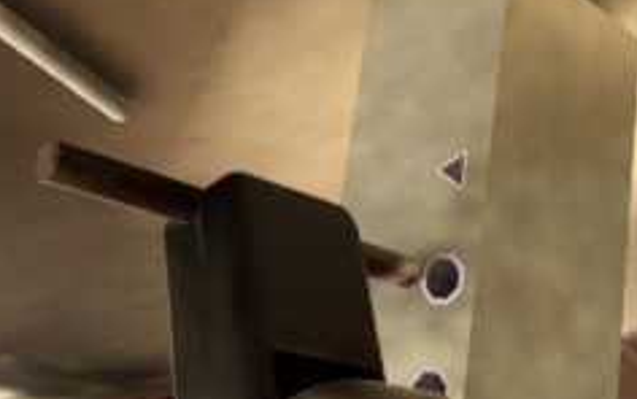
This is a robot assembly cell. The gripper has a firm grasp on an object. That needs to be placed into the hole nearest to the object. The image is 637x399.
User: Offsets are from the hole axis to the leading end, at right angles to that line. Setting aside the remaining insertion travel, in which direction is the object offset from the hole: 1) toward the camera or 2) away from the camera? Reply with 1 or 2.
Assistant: 2
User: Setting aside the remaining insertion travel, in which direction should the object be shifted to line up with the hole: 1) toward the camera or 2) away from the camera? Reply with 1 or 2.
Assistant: 1
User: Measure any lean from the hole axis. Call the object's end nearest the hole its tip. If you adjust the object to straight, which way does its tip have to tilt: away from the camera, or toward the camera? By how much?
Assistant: Away from the camera, 2 degrees
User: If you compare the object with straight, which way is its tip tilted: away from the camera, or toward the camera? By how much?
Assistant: Toward the camera, 2 degrees
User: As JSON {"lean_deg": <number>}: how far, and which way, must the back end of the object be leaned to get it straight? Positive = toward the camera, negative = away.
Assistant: {"lean_deg": 2}
